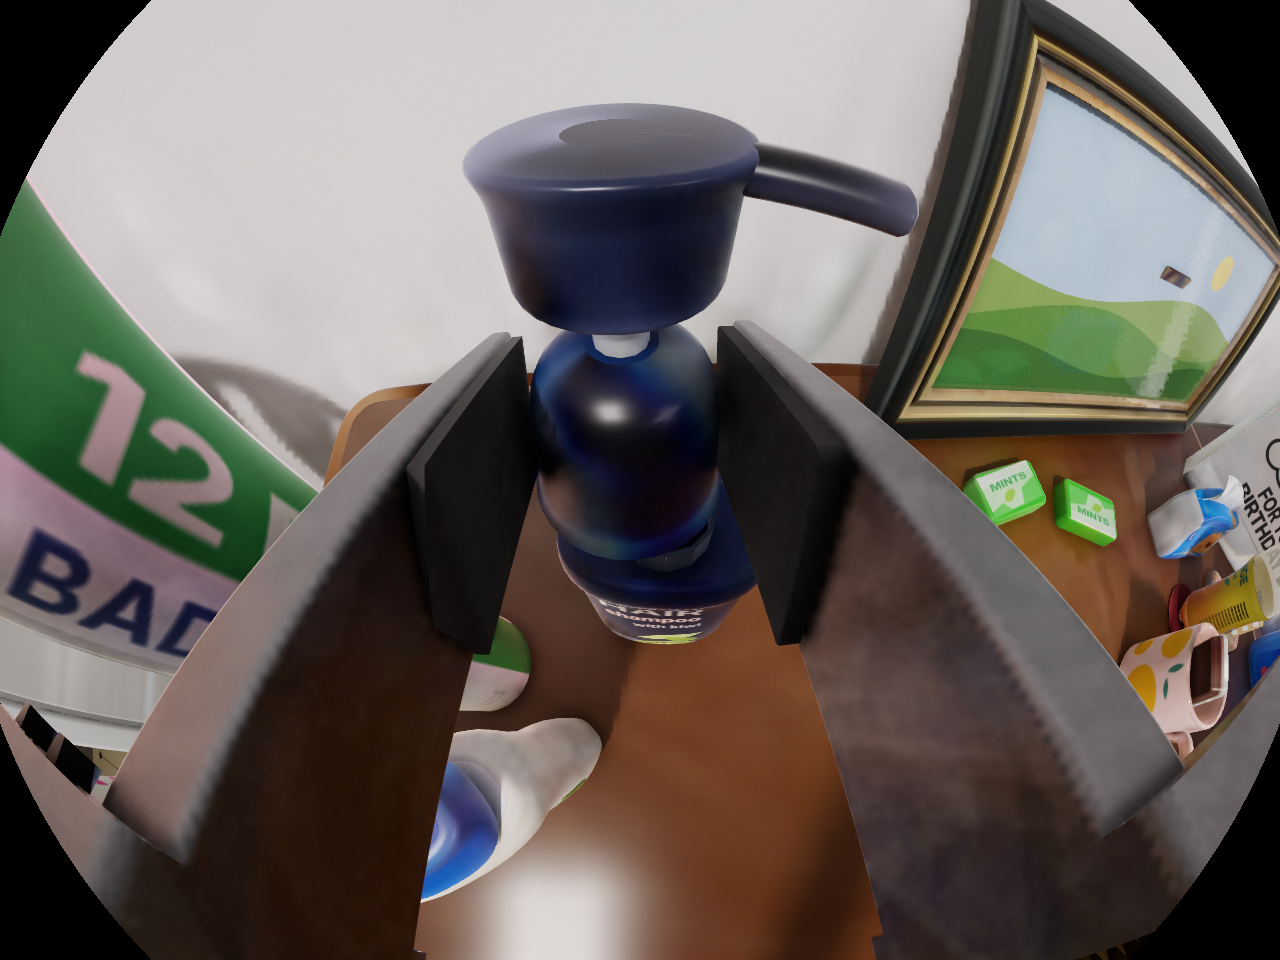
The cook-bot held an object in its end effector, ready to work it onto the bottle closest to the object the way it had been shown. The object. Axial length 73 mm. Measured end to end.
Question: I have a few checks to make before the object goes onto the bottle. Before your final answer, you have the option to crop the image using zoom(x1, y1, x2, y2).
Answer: zoom(330, 10, 980, 660)
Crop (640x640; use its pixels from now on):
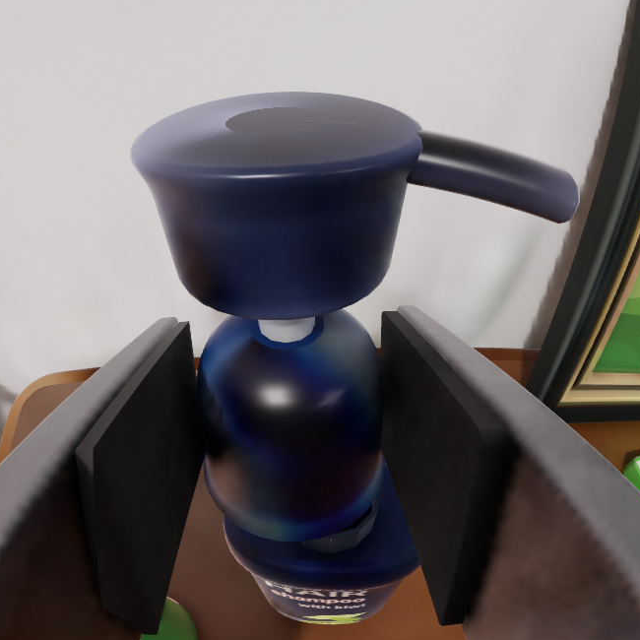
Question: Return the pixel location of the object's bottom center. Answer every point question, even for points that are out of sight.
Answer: [293, 456]
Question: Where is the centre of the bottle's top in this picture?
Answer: [330, 488]
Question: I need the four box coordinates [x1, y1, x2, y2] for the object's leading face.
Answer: [203, 386, 385, 541]
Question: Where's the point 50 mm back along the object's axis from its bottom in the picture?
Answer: [284, 269]
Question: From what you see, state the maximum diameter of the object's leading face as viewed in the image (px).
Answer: 182 px
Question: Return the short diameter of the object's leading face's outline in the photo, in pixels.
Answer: 154 px
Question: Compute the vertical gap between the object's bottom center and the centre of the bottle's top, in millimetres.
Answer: 38 mm
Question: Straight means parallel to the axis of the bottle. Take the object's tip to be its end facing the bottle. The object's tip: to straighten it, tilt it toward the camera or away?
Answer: Away, by 5.4°.
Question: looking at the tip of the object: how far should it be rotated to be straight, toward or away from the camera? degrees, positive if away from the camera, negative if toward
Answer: +5.4°
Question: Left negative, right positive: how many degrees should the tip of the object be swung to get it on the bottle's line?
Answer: 1.5°
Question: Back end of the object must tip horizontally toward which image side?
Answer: Left
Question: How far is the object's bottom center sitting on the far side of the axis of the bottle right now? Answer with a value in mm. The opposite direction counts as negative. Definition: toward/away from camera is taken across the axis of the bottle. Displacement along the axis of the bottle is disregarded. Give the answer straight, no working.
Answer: -8
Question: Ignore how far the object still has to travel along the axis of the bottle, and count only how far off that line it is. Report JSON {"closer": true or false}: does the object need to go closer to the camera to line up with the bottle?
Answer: {"closer": false}
